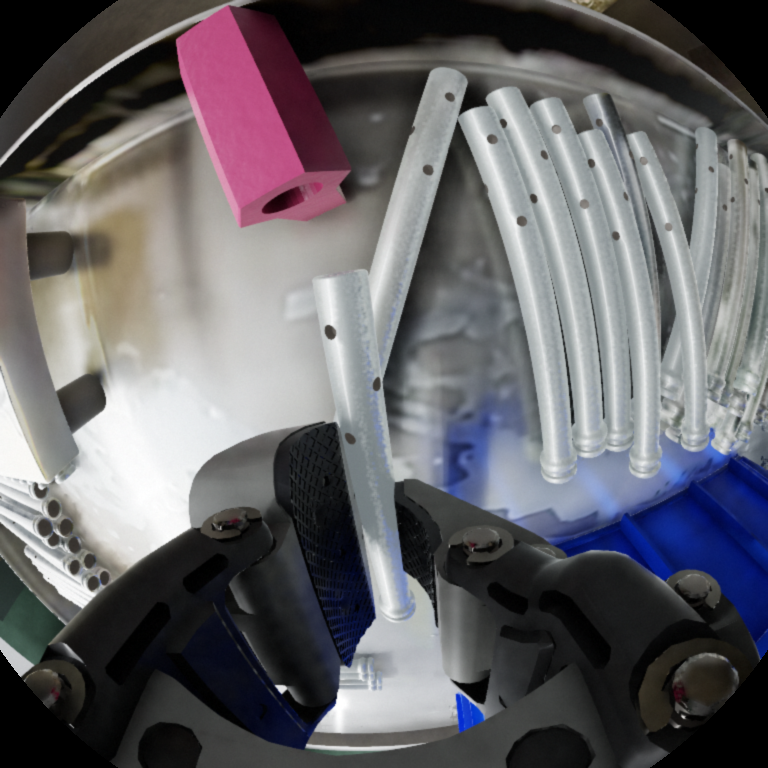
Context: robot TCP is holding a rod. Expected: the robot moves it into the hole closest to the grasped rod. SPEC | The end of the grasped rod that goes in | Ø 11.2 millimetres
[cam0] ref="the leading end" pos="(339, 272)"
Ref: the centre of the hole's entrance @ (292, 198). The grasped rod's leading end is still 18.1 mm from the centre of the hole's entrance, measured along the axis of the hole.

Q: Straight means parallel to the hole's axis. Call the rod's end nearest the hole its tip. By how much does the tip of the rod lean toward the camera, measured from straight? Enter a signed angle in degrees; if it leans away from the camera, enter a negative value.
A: 3°

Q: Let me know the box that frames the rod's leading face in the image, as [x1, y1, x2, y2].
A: [312, 268, 367, 277]

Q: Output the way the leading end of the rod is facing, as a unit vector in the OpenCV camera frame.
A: [-0.12, -0.91, -0.40]

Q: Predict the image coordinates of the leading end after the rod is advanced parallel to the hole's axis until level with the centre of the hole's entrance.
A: (304, 193)
